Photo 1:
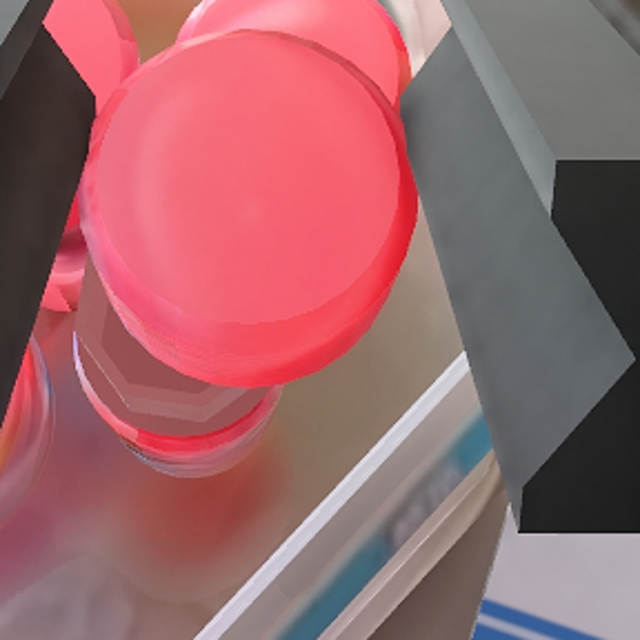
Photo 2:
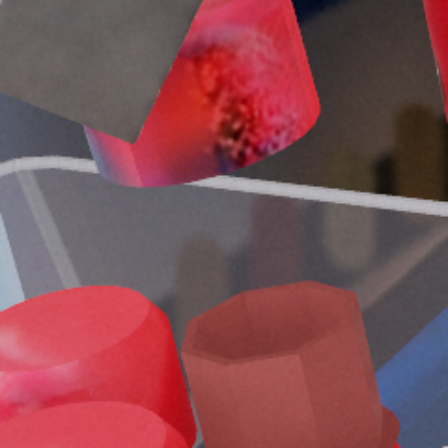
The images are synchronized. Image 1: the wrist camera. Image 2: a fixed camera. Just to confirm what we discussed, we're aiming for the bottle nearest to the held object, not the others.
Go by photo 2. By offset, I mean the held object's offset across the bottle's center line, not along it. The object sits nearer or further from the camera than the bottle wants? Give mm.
Further, 7.5 mm.

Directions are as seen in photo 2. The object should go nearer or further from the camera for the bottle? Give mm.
Nearer, 7.5 mm.

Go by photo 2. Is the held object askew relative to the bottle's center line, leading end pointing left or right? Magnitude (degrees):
3° right

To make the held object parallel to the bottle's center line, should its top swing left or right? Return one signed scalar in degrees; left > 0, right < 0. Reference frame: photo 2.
-3

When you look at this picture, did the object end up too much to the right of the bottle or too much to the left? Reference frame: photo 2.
left
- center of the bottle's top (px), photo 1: [177, 304]
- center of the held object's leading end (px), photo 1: [247, 239]
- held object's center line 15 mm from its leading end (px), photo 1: [247, 192]
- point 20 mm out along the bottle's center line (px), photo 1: [171, 267]
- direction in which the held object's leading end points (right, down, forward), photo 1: [0.02, 0.24, 0.97]
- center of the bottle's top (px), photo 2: [269, 321]
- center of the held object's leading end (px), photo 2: [208, 138]
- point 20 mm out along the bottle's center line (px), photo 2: [234, 176]
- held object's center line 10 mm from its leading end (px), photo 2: [187, 65]
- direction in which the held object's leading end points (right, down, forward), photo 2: [0.24, 0.87, 0.43]
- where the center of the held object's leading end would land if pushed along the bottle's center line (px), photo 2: [249, 303]
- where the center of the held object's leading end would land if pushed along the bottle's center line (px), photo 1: [243, 286]
